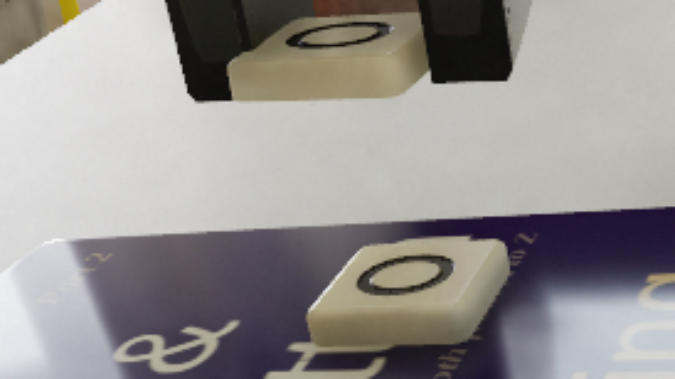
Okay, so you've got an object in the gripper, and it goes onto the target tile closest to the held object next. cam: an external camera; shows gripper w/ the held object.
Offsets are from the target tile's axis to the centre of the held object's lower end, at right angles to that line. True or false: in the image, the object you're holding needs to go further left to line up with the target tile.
False

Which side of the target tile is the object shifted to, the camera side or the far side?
The camera side, 2.6 mm.

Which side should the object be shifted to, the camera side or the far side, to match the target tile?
The far side, 2.6 mm.

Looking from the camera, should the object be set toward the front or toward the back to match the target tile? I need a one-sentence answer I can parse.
It should be set toward the back.

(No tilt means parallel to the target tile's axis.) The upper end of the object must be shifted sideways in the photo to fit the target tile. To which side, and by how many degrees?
Left, 4.4°
